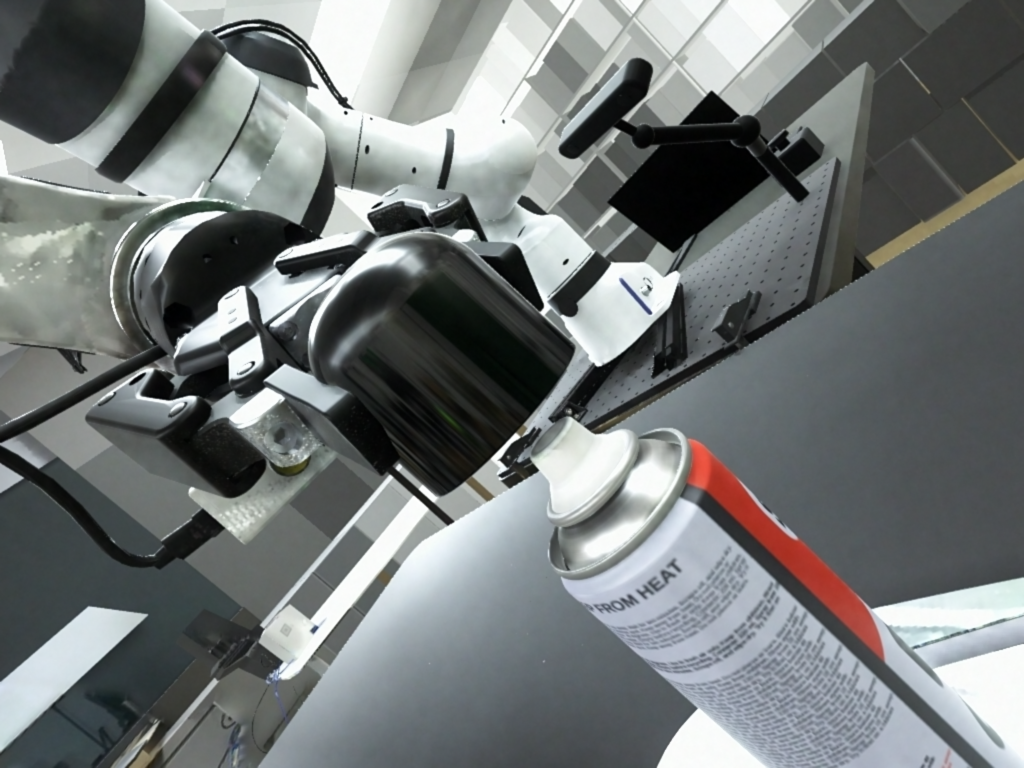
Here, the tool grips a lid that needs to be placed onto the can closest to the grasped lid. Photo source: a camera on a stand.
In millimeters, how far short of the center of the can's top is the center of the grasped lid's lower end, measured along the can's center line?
12 mm
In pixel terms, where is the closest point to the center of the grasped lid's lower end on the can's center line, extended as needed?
(516, 406)
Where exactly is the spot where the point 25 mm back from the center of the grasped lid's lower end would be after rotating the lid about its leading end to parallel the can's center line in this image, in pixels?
(434, 353)
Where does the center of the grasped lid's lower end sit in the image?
(504, 418)
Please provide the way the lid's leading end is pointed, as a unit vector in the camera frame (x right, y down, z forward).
[0.73, 0.68, 0.11]
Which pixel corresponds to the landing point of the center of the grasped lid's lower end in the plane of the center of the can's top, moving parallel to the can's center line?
(536, 447)
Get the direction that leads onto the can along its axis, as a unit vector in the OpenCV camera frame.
[0.72, 0.68, 0.11]
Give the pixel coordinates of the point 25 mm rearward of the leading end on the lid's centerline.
(434, 354)
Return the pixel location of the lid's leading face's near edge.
(516, 432)
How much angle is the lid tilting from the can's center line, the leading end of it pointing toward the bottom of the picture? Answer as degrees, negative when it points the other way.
0
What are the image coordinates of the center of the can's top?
(548, 436)
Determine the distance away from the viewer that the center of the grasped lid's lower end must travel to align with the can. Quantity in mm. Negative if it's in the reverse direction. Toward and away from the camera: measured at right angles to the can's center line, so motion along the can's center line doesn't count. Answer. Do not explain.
-2
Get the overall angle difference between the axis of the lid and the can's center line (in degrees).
0
